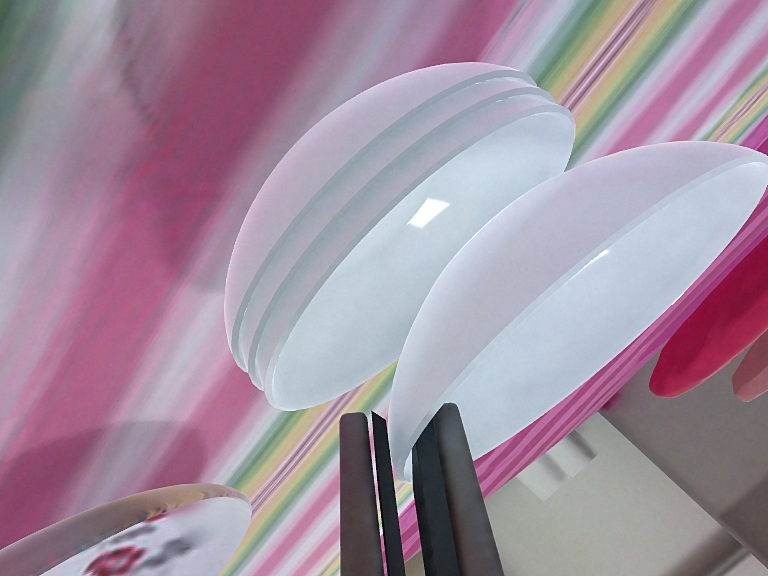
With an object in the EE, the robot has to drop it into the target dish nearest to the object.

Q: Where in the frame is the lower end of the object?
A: (511, 253)
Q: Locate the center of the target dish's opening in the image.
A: (428, 270)
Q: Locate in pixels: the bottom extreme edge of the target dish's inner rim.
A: (294, 405)
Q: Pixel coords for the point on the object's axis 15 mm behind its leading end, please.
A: (568, 316)
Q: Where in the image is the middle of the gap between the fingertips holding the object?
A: (400, 451)
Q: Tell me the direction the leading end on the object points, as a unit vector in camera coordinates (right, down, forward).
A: [-0.59, -0.72, 0.36]
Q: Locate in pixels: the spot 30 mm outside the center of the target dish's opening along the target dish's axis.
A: (540, 383)
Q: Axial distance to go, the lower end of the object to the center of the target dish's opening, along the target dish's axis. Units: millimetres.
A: 11.6 mm
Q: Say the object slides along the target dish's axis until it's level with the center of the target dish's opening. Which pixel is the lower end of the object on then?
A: (465, 209)
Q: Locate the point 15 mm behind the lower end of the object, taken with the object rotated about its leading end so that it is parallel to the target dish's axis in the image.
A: (573, 313)
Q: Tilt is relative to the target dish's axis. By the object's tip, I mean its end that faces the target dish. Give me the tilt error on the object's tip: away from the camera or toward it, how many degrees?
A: Away from the camera, 4.2°
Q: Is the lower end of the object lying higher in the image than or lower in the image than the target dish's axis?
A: Higher
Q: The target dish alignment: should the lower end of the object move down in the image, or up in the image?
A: Down
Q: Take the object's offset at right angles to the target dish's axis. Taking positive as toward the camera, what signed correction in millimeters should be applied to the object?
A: -10.8 mm
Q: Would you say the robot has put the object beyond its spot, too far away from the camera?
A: No
